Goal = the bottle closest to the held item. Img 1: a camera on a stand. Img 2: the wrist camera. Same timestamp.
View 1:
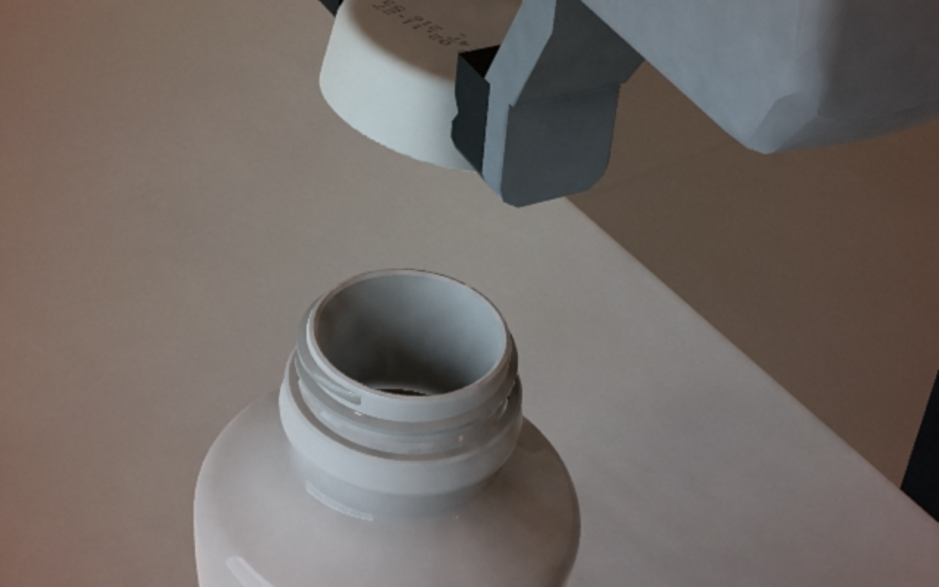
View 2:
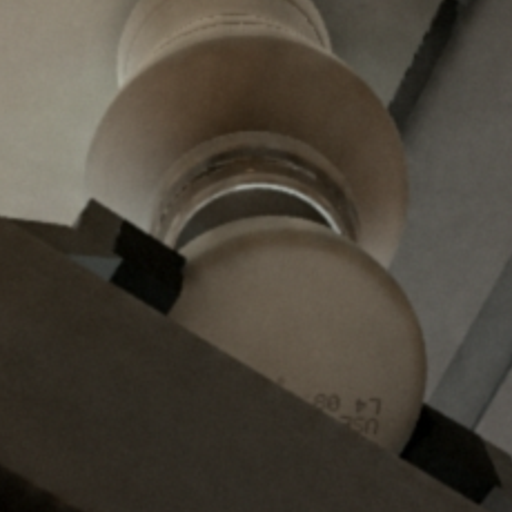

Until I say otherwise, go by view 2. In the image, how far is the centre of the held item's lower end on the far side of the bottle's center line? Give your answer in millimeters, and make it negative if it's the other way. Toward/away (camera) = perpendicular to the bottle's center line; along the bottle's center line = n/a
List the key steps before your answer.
View 2: leading end at [269, 354], bottle at [257, 270]
View 1: leading end at [443, 110], bottle at [410, 331]
Let g be the gap along the axis, d the offset away from view 2's camera, and s the offset to the right in view 2
s ≈ -0.1 mm
In view 2 it looks 11.7 mm out along the axis: 0.37 g + 0.93 d = 11.7
In view 1 it looks 33.7 mm out along the axis: 0.76 g - 0.62 d - 0.19 s = 33.7
Solving: g = 41.2 mm, d = -3.8 mm
Answer: -3.8
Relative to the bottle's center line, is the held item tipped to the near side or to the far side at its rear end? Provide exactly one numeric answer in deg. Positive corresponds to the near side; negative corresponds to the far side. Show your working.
Leading end at [269, 354]
10 mm back along its center line: [279, 372]
If it were straight, that would be at [275, 388]
The difference has a component of 13.8 px to the near side
At about 6.93 px/mm, that's 13.8 / 6.93 = 2.0 mm
Its rear end leans asin(2.0 / 10) = 12° that way, so its leading end points to the far side
Answer: 12
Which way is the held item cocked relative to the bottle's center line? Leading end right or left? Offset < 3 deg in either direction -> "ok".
Left
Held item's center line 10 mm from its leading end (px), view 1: [460, 51]
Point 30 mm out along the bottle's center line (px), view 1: [428, 182]
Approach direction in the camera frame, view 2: [-0.01, -0.33, 0.94]
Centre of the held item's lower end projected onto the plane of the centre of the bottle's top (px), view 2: [253, 249]
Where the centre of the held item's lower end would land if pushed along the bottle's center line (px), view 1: [418, 317]
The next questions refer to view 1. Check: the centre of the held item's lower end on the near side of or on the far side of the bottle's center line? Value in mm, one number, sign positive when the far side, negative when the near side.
3.8
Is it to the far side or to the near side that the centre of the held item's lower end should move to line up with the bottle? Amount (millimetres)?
Near side, 3.8 mm
